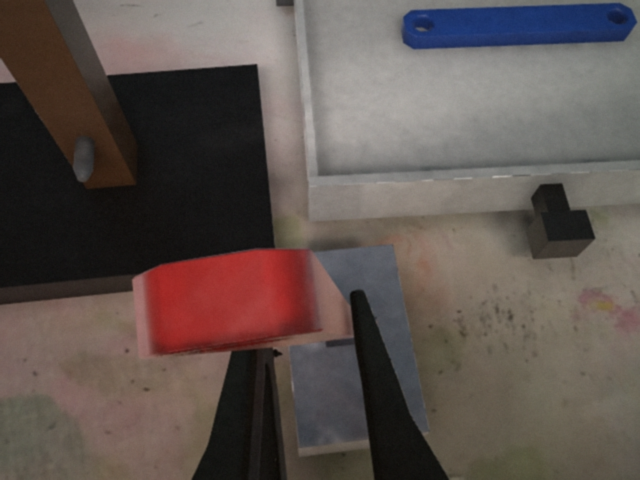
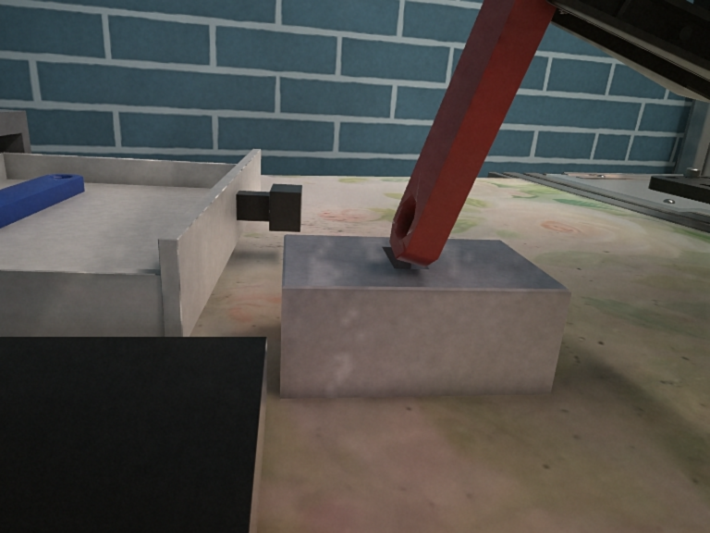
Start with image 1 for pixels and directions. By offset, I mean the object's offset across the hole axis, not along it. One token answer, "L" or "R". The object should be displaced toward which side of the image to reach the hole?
R
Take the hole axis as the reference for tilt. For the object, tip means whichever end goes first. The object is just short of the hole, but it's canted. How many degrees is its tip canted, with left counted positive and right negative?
-3.2°
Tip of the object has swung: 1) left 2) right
2
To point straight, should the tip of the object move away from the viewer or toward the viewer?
toward
